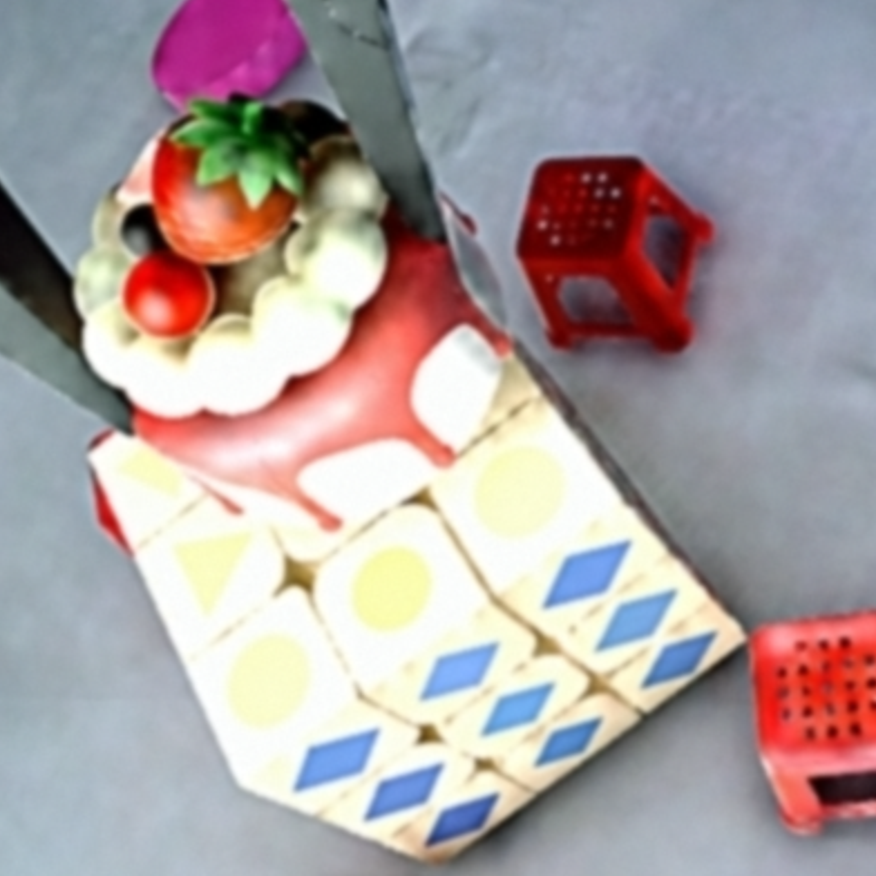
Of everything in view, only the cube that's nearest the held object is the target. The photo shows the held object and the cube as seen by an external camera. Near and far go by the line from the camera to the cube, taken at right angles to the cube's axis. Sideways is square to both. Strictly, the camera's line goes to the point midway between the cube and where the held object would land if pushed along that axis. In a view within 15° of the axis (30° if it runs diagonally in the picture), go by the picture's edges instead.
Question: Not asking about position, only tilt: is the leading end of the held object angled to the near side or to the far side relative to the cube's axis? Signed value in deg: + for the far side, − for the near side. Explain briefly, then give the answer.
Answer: If it were straight, the held object would be seen about 39° from end-on
It's seen about 39° from end-on
Its rear end leans 39 - 39 = 0°
So: 0

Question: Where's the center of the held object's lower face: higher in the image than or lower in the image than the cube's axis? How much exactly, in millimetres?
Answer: 19.1 mm higher

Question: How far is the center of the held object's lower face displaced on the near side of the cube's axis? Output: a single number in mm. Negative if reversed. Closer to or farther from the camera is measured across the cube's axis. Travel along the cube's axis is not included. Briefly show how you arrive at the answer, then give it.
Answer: Leading end at (342, 357), cube at (326, 475)
Gap along the axis ≈ 23.3 mm
Pushed straight on, it lands at (398, 408)
Its miss has a component of 11.2 px to the near side
Scale that way ≈ 4.07 px/mm
Offset = 11.2 / 4.07 = 2.8 mm
So: 2.8
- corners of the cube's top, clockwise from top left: (82, 453), (404, 198), (624, 501), (238, 790)
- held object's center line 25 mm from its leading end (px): (274, 295)
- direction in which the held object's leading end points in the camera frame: [0.44, 0.40, 0.80]
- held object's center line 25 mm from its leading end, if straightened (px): (274, 295)
